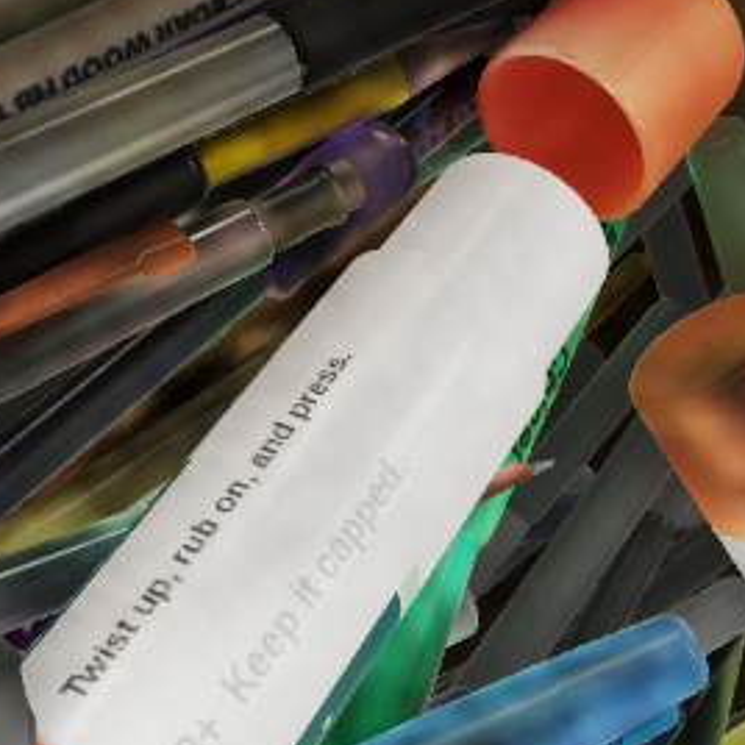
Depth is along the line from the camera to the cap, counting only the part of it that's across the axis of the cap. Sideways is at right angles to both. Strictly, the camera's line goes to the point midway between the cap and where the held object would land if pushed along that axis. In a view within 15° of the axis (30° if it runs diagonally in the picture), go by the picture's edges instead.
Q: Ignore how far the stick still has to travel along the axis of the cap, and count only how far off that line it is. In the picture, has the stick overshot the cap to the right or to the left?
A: It has overshot to the right.
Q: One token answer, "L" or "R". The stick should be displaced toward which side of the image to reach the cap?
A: L
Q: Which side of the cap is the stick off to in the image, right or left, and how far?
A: Right, 4 mm
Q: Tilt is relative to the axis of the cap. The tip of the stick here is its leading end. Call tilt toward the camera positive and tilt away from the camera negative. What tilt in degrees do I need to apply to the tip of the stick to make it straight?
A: +5°
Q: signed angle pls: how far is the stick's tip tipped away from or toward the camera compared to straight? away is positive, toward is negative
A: +5°
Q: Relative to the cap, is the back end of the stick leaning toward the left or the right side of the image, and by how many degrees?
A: Toward the right side, 5 degrees
